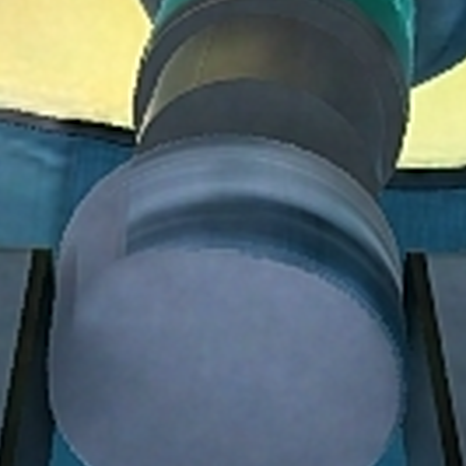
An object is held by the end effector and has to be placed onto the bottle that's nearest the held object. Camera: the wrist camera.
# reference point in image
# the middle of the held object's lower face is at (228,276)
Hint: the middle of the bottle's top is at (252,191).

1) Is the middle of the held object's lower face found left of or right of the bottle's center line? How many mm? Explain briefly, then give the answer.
Leading end at (228,276), bottle at (252,191)
Gap along the axis ≈ 20.5 mm
Pushed straight on, it lands at (249,187)
Its miss has a component of 4.1 px left
Scale that way ≈ 7.98 px/mm
Offset = 4.1 / 7.98 = 0.5 mm
Final answer: 0.5 mm left
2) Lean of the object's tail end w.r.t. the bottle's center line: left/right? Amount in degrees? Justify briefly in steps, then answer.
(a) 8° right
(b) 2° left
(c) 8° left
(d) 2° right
Leading end at (228,276)
20 mm back along its center line: (227,392)
If it were straight, that would be at (203,380)
The difference has a component of 26.3 px right
At about 9.55 px/mm, that's 26.3 / 9.55 = 2.8 mm
Its tail end leans asin(2.8 / 20) = 8° that way, so its leading end points left
Final answer: a
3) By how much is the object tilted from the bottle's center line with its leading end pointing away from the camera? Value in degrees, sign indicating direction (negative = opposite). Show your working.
If it were straight, the object would be seen about 34° from end-on
It's seen about 37° from end-on
Its tail end leans 37 - 34 = 3° away from the camera, so its leading end points towards the camera
Final answer: -3
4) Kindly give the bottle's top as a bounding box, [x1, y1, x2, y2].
[128, 79, 378, 297]
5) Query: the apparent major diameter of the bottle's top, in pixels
251
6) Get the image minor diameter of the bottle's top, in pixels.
216
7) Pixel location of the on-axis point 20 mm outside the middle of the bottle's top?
(232,278)
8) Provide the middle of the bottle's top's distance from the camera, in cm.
22.2 cm
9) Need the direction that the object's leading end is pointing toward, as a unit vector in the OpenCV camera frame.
[0.03, -0.49, 0.87]
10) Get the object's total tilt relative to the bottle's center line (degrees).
8
